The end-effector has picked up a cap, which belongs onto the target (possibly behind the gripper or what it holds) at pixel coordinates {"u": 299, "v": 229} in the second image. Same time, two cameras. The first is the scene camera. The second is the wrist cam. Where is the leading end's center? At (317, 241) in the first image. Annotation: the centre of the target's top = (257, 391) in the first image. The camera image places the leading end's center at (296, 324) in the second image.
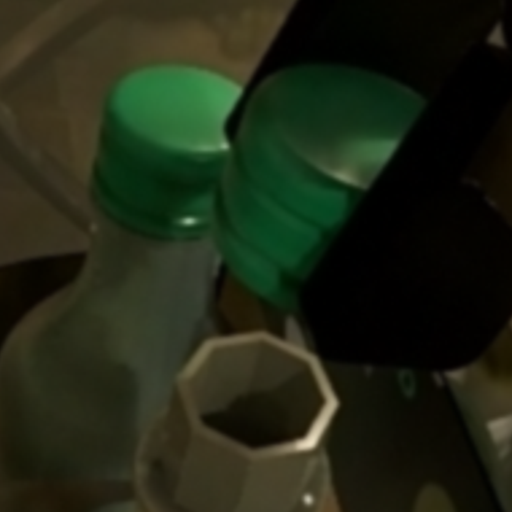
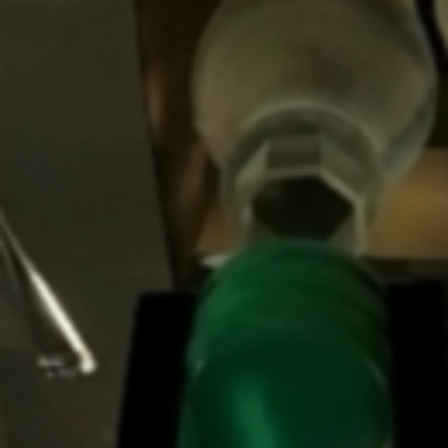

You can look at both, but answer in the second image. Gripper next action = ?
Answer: Swing the cap's tail end 4 deg towards the camera, pivoting on its leading end. Move the cap 1.6 mm towards the camera. Then guide it straight on.
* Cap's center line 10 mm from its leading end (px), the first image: (344, 175)
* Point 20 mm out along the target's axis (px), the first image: (293, 277)
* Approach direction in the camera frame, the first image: [-0.30, 0.80, 0.51]
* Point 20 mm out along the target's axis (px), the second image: (294, 293)
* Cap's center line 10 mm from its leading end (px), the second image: (293, 371)
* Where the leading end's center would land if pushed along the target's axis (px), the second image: (302, 239)
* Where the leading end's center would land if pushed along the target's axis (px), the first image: (270, 387)
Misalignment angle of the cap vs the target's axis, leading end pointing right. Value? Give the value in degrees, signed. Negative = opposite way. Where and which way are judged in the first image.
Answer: -3
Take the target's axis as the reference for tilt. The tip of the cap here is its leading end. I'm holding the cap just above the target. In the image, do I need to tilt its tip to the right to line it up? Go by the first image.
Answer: Yes
